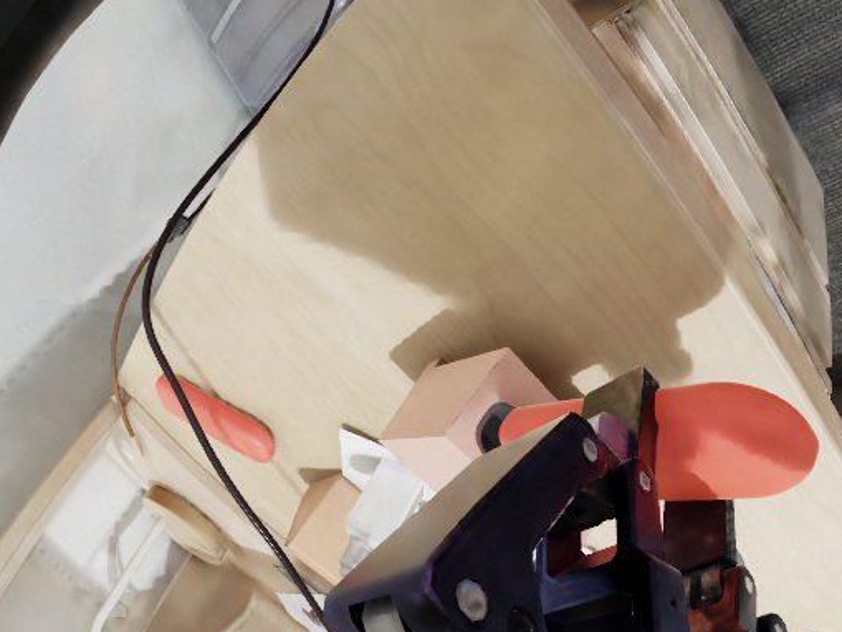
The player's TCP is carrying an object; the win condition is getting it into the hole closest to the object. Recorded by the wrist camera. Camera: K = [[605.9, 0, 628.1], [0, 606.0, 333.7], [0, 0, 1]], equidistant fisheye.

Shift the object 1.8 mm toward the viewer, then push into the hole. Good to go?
Not yet. That move goes the wrong way. Move the object 1.8 mm away from the viewer. Then push it straight in.
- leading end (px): (541, 454)
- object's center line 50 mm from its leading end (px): (639, 449)
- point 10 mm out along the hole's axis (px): (541, 455)
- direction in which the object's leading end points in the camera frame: [-0.70, 0.17, 0.69]
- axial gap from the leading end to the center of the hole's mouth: 12.6 mm
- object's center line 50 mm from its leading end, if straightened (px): (640, 450)
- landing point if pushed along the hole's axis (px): (521, 454)
